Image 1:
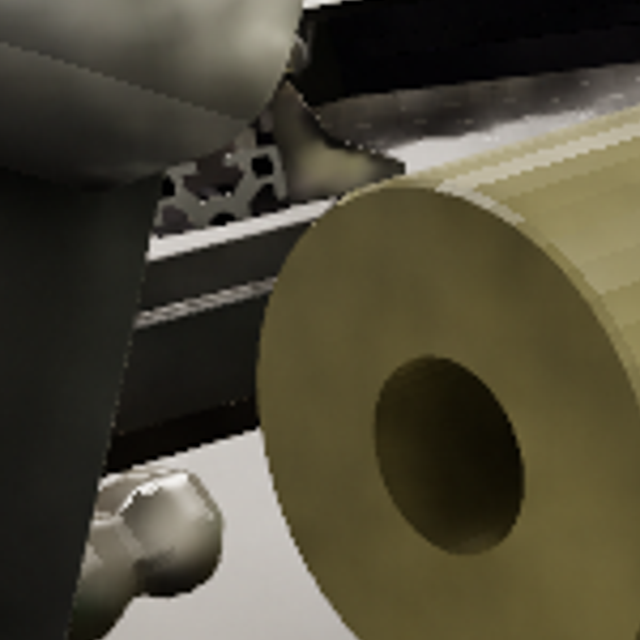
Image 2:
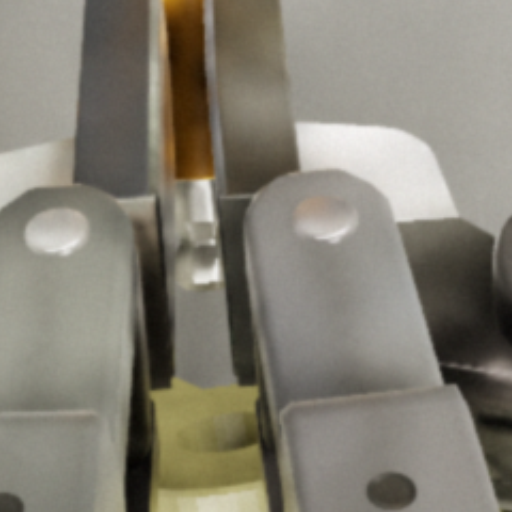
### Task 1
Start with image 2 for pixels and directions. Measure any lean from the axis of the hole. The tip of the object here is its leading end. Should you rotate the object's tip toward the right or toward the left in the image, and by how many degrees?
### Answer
Toward the right, 5°
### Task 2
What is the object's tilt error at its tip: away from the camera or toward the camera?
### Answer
The tip is off by 6° toward the camera.
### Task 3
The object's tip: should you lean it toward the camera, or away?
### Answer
away
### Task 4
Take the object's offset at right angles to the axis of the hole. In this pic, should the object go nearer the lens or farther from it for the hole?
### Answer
Farther
